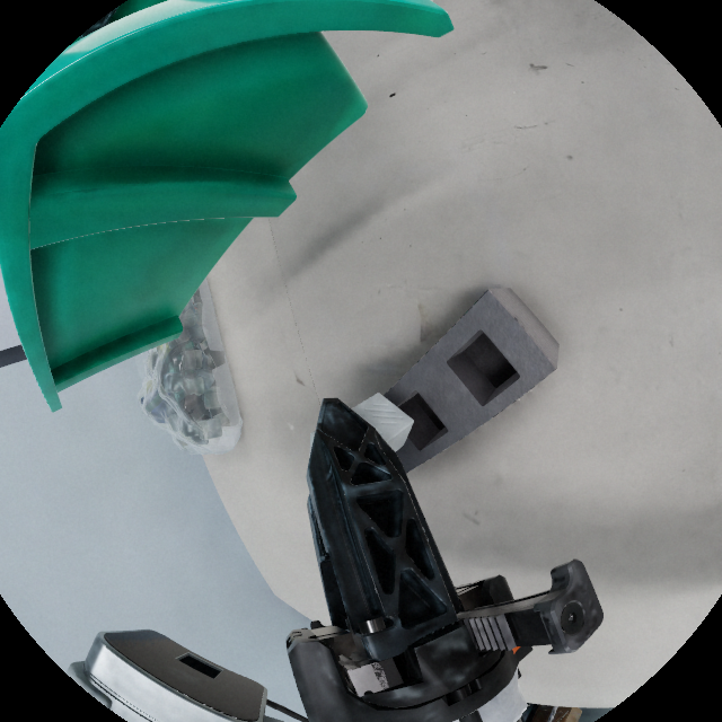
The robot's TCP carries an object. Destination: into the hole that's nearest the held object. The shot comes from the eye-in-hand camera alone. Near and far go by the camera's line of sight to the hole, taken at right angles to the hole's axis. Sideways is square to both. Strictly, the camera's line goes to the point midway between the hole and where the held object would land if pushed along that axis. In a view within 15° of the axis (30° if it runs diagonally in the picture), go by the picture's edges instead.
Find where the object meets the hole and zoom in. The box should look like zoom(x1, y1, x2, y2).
zoom(340, 340, 490, 490)
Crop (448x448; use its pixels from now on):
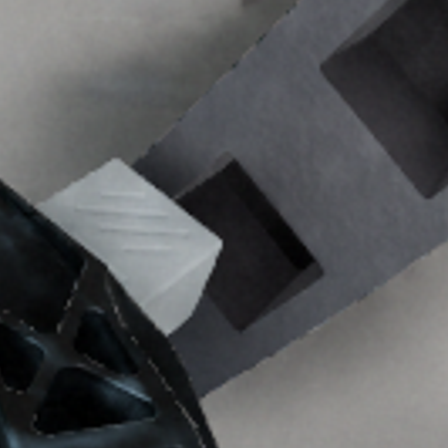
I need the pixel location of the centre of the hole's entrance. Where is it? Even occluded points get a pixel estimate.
(233, 245)
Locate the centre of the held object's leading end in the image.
(155, 237)
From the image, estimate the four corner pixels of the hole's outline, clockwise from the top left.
(148, 219), (227, 149), (327, 273), (238, 334)
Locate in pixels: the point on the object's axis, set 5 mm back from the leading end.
(132, 254)
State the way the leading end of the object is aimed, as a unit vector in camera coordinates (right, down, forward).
[0.70, -0.34, 0.62]
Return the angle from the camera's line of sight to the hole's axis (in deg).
37
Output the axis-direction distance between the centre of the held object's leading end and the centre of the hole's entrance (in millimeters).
4.0
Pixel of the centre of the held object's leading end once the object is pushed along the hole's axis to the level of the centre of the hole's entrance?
(171, 226)
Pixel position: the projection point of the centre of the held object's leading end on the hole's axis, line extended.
(219, 257)
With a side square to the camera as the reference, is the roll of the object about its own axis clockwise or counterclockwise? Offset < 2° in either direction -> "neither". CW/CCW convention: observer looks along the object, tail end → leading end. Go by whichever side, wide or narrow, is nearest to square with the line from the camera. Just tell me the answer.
counterclockwise
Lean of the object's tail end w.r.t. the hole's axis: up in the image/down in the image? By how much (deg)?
0°
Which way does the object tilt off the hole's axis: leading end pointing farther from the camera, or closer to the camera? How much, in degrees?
11° closer
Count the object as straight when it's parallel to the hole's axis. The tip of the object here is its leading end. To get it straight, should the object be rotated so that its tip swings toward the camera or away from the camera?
Away from the camera
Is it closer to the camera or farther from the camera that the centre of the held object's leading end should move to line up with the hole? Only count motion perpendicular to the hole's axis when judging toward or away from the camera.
closer
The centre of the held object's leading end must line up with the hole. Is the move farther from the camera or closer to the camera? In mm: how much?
6.8 mm closer
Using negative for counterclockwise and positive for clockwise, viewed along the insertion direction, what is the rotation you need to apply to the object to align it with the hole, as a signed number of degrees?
+20°
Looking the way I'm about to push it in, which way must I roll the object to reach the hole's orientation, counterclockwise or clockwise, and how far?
Clockwise, 20°.
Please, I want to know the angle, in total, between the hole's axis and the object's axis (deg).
11
